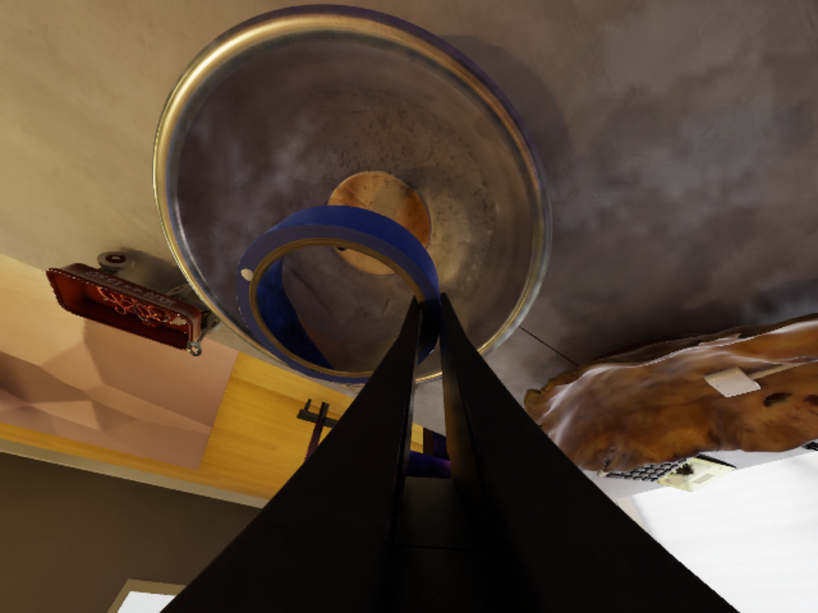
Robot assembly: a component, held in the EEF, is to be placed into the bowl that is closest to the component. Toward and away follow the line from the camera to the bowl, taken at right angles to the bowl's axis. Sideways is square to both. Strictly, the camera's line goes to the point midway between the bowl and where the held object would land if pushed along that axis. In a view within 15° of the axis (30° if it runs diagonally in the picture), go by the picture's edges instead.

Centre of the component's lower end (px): (352, 294)
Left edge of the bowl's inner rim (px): (169, 203)
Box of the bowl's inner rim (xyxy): [168, 32, 539, 383]
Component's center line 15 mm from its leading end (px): (345, 311)
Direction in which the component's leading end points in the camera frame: [0.05, -0.60, 0.80]
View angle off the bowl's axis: 34 degrees
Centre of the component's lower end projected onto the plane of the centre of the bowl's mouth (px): (354, 289)

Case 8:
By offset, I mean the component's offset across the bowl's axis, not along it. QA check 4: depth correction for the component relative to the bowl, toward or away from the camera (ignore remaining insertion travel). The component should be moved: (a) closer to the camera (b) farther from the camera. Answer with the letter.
a

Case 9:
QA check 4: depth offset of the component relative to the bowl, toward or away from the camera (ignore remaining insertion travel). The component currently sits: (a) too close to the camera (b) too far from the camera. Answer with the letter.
b

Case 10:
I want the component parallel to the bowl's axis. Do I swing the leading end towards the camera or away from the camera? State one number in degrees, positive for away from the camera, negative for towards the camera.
0

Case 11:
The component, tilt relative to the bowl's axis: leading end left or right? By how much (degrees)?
0 degrees
